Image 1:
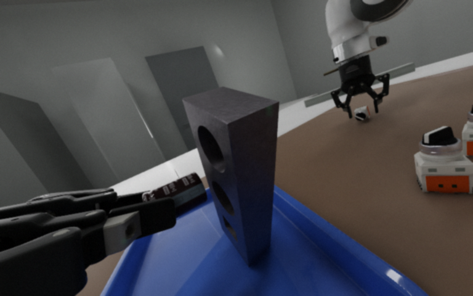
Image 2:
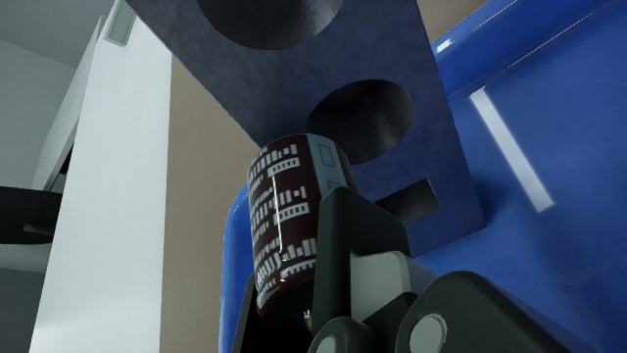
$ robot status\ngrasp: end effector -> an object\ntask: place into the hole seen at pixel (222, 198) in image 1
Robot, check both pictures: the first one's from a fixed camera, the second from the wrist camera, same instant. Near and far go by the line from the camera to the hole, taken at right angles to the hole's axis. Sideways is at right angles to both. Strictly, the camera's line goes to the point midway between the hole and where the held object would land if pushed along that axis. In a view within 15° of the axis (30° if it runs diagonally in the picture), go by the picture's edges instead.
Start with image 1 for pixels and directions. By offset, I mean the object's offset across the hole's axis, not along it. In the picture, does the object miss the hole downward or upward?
It misses upward in the picture.

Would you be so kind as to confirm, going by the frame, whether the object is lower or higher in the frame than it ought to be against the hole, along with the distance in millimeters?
Higher, 20 mm

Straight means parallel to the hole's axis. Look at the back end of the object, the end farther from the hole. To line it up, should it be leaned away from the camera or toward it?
Away

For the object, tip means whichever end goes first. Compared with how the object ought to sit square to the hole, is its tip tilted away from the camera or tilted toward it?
Away from the camera

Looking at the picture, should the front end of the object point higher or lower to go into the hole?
higher

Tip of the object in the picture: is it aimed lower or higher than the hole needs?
lower

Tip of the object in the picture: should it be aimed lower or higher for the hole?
higher

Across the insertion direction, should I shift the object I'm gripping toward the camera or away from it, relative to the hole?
I should shift it toward the camera.

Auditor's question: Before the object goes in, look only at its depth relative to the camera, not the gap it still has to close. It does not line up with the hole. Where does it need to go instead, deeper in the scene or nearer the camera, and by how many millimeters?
Nearer the camera, 10 mm
